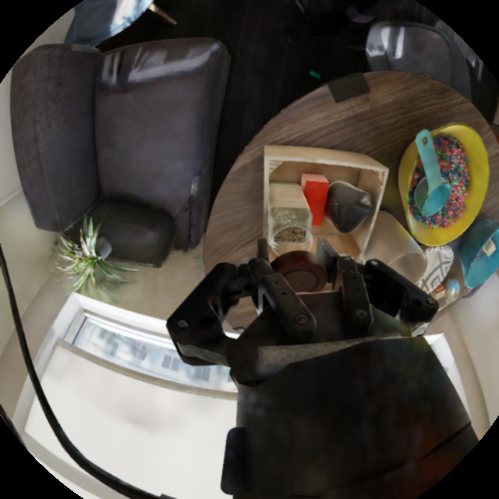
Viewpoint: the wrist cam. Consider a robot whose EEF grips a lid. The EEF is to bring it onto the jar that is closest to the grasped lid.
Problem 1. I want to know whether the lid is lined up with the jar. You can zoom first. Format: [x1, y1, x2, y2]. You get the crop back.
[250, 200, 350, 300]
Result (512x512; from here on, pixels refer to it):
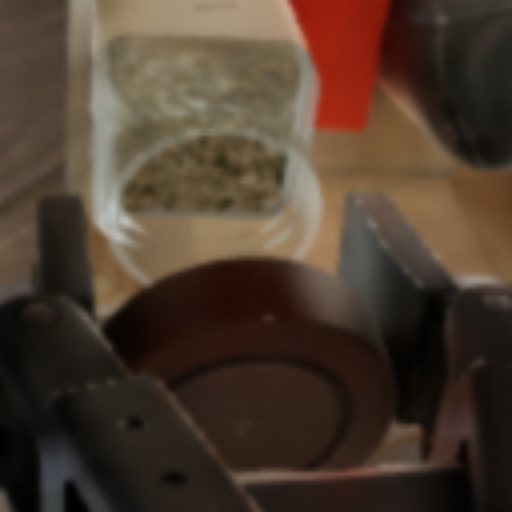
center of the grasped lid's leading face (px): (233, 368)
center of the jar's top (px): (214, 218)
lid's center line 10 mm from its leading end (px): (243, 419)
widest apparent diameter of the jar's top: 216 px
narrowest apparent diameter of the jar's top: 175 px
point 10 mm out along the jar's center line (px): (220, 254)
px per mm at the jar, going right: 5.7
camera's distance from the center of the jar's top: 18.7 cm
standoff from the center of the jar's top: 37 mm
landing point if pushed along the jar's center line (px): (210, 218)
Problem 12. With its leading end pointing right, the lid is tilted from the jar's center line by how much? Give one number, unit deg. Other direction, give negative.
-2
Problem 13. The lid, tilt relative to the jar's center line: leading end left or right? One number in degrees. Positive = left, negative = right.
2
